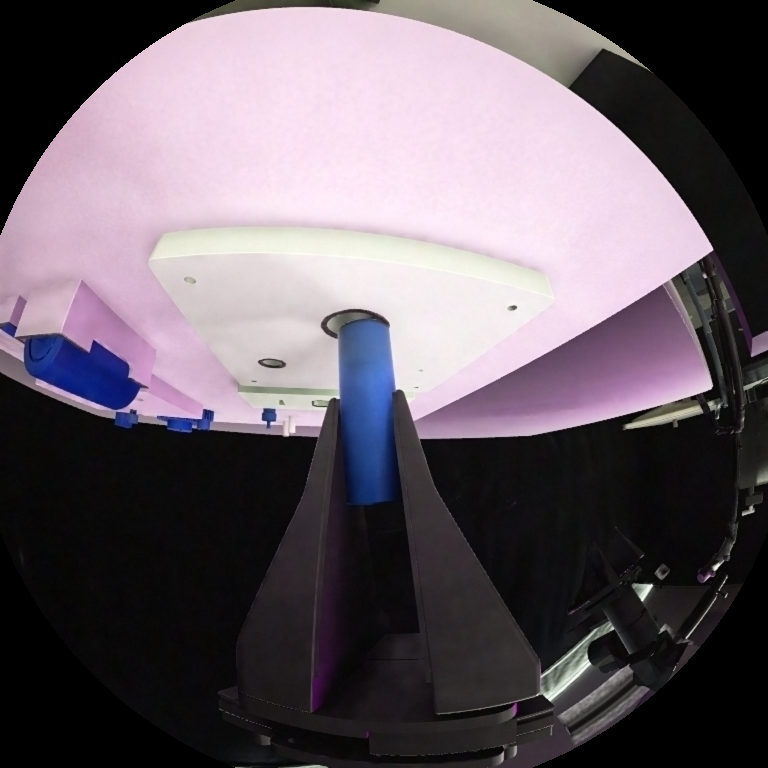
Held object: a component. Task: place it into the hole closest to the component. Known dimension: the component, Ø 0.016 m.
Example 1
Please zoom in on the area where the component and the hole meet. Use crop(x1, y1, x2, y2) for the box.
crop(230, 230, 550, 550)
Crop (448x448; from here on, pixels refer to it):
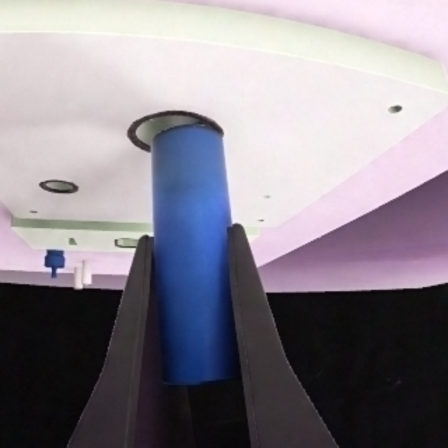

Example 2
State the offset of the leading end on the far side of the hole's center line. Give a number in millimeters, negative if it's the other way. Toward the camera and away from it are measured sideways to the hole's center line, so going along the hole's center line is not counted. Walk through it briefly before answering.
Leading end at (186, 142), hole at (175, 135)
Gap along the axis ≈ 2.7 mm
Pushed straight in, it lands at (186, 131)
Its miss has a component of 4.0 px nearer to the camera
Scale that way ≈ 2.07 px/mm
Offset = 4.0 / 2.07 = 1.9 mm
Answer: -1.9

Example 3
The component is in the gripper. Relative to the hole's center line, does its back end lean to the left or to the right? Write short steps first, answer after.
Leading end at (186, 142)
30 mm back along its center line: (196, 277)
If it were straight, that would be at (187, 279)
The difference has a component of 8.7 px to the right
At about 5.1 px/mm, that's 8.7 / 5.1 = 1.7 mm
Its back end leans asin(1.7 / 30) = 3° that way, so its leading end points to the left
Answer: right

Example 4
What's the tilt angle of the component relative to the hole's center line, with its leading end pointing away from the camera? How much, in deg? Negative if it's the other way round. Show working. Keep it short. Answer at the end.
Leading end at (186, 142)
30 mm back along its center line: (196, 277)
If it were straight, that would be at (187, 279)
The difference has a component of 1.3 px nearer to the camera
At about 0.64 px/mm, that's 1.3 / 0.64 = 2.0 mm
Its back end leans asin(2.0 / 30) = 4° that way, so its leading end points further from the camera
Answer: 4
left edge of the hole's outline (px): (135, 135)
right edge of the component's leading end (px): (222, 140)
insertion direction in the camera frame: [-0.03, -0.96, 0.28]
